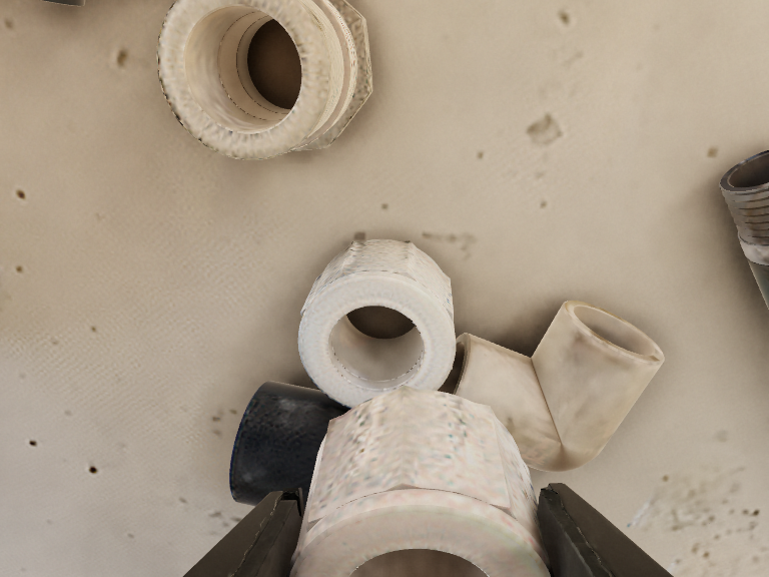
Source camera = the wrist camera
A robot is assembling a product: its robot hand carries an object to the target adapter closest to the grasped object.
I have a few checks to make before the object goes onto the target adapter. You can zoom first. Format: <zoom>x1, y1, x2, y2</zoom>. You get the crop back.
<zoom>230, 147, 660, 577</zoom>
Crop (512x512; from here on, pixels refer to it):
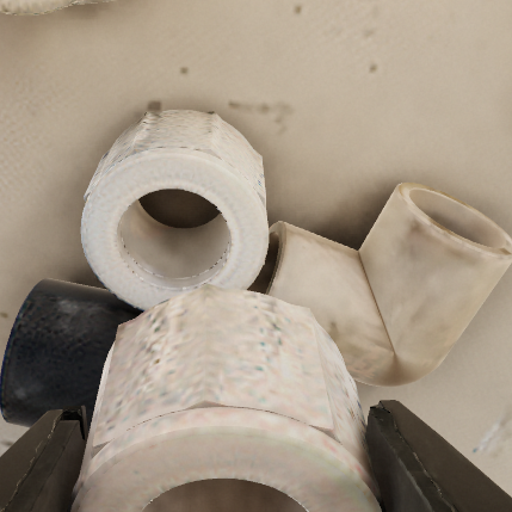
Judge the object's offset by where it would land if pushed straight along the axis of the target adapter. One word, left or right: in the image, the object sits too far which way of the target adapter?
right
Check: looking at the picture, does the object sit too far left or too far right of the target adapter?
Too far right
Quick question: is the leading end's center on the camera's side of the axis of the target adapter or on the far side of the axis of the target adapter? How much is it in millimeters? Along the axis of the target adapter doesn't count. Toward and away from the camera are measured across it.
Far side, 5.3 mm
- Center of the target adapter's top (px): (173, 240)
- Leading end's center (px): (224, 390)
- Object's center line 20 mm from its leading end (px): (225, 500)
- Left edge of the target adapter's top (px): (78, 231)
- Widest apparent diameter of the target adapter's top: 190 px
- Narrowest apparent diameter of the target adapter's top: 165 px
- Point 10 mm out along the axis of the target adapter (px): (169, 266)
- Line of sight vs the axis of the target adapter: 29 deg
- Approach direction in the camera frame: [0.07, -0.39, 0.92]
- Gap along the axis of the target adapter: 35.9 mm
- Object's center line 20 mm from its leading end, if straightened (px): (222, 497)
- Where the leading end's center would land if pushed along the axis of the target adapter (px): (226, 268)
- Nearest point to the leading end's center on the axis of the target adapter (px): (154, 355)
